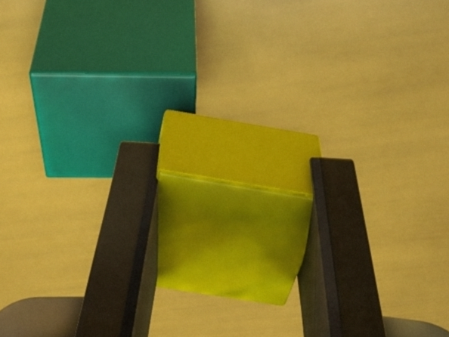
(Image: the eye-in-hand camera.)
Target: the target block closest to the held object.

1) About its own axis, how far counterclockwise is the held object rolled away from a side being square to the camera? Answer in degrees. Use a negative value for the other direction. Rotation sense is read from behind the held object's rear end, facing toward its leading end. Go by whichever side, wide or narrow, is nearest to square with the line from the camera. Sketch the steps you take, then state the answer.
Across its leading end, its midline runs from [153, 166] to [298, 190]
Square to the camera, that would run from [152, 177] to [301, 179]
So it's rolled about 11° clockwise
Answer: -11

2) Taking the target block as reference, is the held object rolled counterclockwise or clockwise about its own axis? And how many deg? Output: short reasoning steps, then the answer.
Across its leading end, its midline runs from [153, 166] to [298, 190]
Matched to the target block, that would run from [152, 175] to [301, 182]
So it's rolled about 9° clockwise
Answer: clockwise, 9°

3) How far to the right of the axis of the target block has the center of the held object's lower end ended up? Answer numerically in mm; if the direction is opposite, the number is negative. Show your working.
Leading end at [226, 178], target block at [116, 130]
Gap along the axis ≈ 12.3 mm
Pushed straight on, it lands at [223, 128]
Its miss has a component of 106.8 px right
Scale that way ≈ 5.43 px/mm
Offset = 106.8 / 5.43 = 19.7 mm
Answer: 19.7

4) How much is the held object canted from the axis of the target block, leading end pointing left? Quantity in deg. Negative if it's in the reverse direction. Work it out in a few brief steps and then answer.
Leading end at [226, 178]
10 mm back along its center line: [226, 221]
If it were straight, that would be at [229, 225]
The difference has a component of 3.8 px left
At about 6.18 px/mm, that's 3.8 / 6.18 = 0.6 mm
Its rear end leans asin(0.6 / 10) = 3° that way, so its leading end points right
Answer: -3

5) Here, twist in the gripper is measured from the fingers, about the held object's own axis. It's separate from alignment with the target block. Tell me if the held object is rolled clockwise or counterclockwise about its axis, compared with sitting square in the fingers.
clockwise

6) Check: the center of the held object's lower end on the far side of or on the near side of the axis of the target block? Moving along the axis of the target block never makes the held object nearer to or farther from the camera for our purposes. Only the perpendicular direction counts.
near side

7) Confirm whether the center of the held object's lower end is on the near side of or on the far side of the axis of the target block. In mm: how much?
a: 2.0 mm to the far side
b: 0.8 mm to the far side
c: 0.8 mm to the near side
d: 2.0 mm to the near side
c

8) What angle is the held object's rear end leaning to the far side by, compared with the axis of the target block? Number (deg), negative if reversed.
-6

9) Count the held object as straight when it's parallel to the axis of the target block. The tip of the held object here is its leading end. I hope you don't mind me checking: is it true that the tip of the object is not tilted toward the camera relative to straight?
Yes
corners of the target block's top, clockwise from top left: [26, 72], [198, 73], [194, 180], [44, 179]
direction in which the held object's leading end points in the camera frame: [0.04, -0.59, 0.81]
